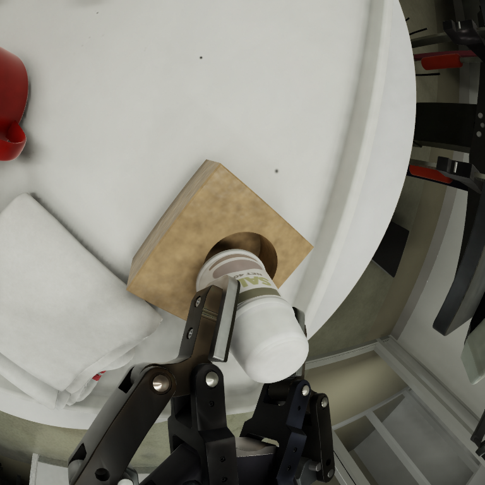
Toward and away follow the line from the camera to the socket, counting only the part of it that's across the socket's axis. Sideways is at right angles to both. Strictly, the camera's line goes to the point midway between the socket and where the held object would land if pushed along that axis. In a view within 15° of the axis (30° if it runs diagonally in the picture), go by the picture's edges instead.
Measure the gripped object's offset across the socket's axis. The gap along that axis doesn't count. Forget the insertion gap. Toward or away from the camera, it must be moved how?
Toward the camera
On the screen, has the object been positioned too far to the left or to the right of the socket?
It has been positioned too far to the left.
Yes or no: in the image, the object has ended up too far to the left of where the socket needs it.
Yes
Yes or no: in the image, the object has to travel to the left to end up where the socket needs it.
No
